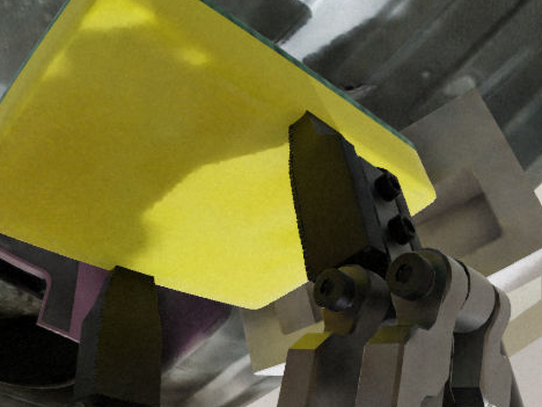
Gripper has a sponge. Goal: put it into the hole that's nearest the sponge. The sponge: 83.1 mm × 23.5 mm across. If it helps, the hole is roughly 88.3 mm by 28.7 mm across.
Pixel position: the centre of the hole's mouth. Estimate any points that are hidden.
(375, 256)
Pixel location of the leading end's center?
(332, 235)
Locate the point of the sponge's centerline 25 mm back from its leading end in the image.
(284, 215)
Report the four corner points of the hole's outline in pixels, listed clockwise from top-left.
(265, 268), (469, 164), (504, 235), (282, 336)
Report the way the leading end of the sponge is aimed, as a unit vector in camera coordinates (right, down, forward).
[0.73, 0.42, 0.54]
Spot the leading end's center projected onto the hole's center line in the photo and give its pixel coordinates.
(363, 250)
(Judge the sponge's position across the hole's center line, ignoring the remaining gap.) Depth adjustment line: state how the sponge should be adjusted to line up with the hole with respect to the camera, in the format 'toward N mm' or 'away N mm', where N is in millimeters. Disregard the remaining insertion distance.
toward 13.6 mm
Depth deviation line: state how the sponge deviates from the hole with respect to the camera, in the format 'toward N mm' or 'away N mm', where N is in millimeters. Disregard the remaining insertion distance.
away 13.6 mm
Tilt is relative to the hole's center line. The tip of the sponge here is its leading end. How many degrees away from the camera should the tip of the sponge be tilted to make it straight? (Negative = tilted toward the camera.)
11°
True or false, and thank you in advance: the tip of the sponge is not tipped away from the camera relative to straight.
True
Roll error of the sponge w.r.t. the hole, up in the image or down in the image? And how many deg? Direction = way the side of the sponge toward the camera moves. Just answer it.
2° up
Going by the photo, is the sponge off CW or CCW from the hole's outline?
It's off 2° CCW.
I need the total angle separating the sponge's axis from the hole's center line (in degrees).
12
